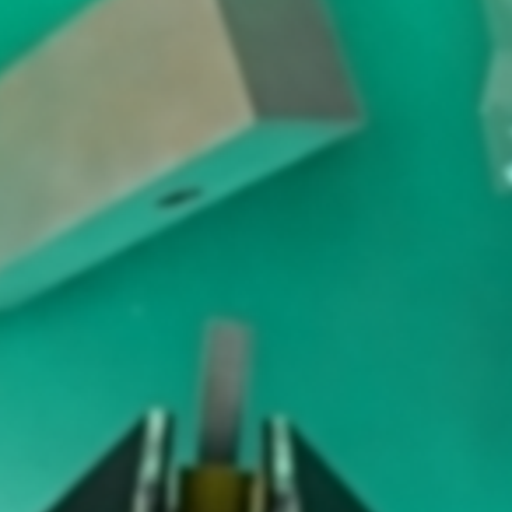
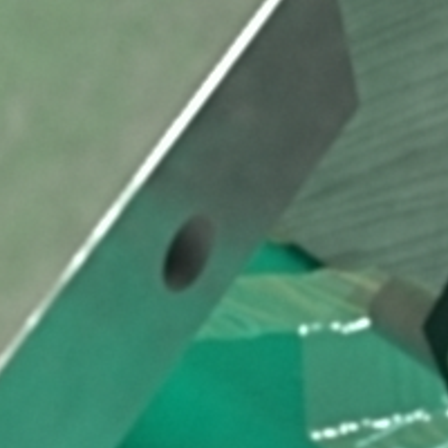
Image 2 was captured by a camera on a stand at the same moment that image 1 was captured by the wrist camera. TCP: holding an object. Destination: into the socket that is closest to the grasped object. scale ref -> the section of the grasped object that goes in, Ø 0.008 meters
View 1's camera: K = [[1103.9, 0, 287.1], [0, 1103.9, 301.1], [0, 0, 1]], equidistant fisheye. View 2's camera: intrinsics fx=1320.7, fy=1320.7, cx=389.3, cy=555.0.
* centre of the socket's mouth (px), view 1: (177, 198)
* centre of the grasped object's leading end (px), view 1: (229, 325)
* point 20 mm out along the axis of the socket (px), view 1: (208, 296)
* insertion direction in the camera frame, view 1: [-0.30, -0.95, 0.10]
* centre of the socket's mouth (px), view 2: (189, 253)
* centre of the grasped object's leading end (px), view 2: (392, 306)
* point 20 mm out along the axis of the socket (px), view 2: (323, 323)
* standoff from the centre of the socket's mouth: 26.8 mm
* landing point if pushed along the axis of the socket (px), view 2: (207, 212)
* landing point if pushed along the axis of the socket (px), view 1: (187, 189)

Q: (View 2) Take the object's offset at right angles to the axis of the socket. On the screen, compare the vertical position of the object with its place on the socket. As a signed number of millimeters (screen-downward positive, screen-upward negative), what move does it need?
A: +5.5 mm

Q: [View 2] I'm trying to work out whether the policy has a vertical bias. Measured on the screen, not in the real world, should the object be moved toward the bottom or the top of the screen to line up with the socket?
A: Bottom

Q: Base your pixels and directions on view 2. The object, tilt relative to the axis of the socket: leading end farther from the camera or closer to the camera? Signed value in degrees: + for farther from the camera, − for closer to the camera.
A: 23

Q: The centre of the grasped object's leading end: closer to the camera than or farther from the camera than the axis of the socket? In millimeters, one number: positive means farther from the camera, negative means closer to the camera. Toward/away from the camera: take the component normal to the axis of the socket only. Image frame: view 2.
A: -0.2

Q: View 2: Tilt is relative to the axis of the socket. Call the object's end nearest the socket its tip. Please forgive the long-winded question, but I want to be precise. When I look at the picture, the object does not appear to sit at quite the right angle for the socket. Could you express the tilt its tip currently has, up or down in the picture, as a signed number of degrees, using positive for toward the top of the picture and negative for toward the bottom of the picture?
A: +5°

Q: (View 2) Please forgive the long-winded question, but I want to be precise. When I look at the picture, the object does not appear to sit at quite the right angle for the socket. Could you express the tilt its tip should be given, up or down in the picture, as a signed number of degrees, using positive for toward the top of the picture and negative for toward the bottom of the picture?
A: -5°
